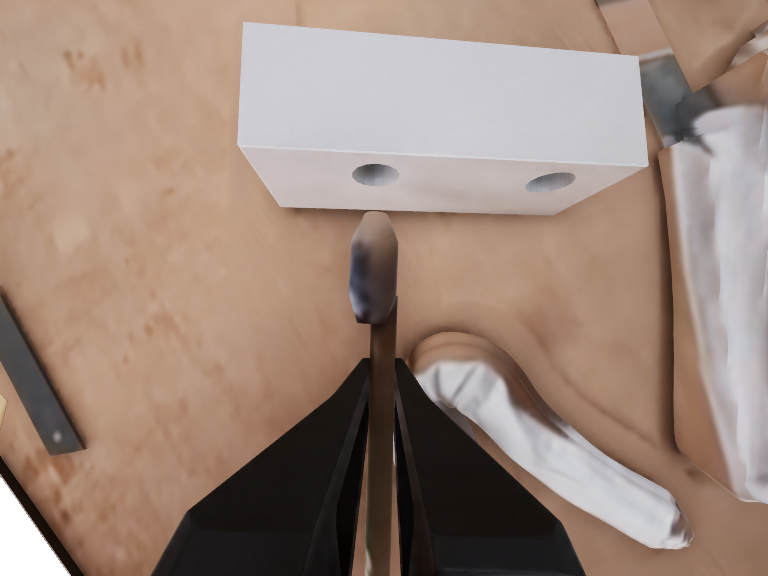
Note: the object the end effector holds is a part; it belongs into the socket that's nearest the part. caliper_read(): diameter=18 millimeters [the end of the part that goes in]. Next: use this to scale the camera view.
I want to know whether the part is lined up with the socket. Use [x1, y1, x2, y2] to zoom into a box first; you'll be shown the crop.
[250, 80, 540, 370]
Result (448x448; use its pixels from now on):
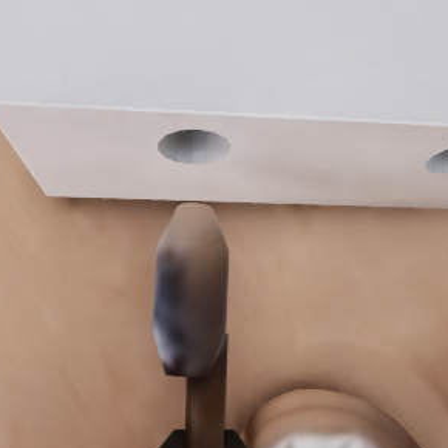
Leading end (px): (194, 208)
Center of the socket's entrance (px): (194, 148)
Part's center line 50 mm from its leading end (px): (187, 412)
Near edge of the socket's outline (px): (194, 129)
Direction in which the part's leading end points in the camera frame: [0.03, -1.00, 0.07]
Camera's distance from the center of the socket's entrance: 12.6 cm
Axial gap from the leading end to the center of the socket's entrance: 17.4 mm
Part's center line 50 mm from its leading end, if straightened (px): (194, 413)
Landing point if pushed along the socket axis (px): (194, 141)
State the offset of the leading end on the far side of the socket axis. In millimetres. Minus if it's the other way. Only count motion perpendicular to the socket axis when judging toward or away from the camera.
-3.7
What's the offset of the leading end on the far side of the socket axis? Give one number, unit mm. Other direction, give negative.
-3.7
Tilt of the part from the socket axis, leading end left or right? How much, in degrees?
Right, 2 degrees
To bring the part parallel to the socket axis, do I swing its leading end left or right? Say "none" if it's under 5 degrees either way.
none
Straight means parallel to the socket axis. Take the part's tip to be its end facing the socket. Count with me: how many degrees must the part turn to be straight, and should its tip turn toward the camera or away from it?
2 degrees, away from the camera.
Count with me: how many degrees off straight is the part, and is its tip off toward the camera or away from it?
2 degrees, toward the camera.
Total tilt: 2 degrees
